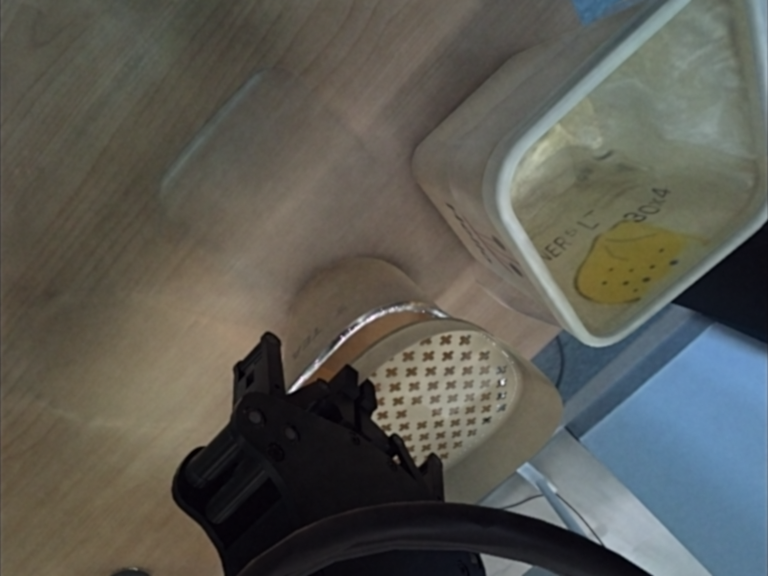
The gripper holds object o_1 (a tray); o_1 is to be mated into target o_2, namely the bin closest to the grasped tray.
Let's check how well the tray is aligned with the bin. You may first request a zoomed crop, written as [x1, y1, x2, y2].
[200, 136, 640, 576]
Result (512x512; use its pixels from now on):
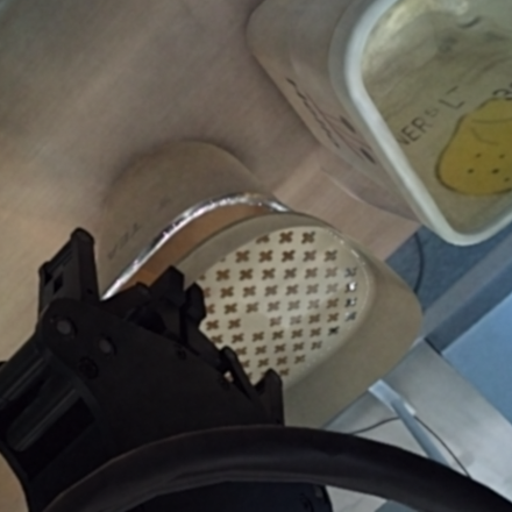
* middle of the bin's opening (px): [229, 325]
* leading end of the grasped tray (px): [254, 320]
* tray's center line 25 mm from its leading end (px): [272, 363]
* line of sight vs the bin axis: 47°
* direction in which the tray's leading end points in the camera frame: [-0.24, -0.47, 0.85]
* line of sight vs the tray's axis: 52°
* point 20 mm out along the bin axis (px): [240, 353]
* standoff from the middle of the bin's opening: 19.5 mm
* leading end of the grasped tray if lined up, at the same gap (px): [240, 352]
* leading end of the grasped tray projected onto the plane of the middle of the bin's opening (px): [241, 295]
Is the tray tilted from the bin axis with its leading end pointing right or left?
right
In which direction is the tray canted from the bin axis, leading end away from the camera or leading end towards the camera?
towards
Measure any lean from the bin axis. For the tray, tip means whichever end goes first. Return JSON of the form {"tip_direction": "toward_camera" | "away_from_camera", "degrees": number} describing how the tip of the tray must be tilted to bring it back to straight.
{"tip_direction": "away_from_camera", "degrees": 5}
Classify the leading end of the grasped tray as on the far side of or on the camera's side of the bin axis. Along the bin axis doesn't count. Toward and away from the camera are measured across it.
camera's side
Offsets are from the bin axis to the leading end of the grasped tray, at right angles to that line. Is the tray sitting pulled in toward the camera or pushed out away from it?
Pulled in toward the camera, 17.0 mm.
